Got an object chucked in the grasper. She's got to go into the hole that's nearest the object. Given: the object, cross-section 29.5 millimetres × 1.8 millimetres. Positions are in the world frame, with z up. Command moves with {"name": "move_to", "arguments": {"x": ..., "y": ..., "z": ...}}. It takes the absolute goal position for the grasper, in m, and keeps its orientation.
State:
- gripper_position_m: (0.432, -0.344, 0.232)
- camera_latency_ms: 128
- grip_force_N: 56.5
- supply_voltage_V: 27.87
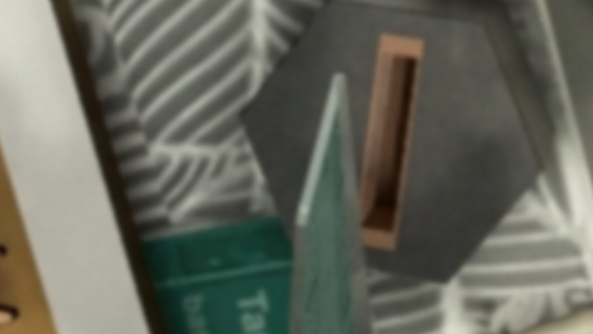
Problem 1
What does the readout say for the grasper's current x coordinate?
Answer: 0.432
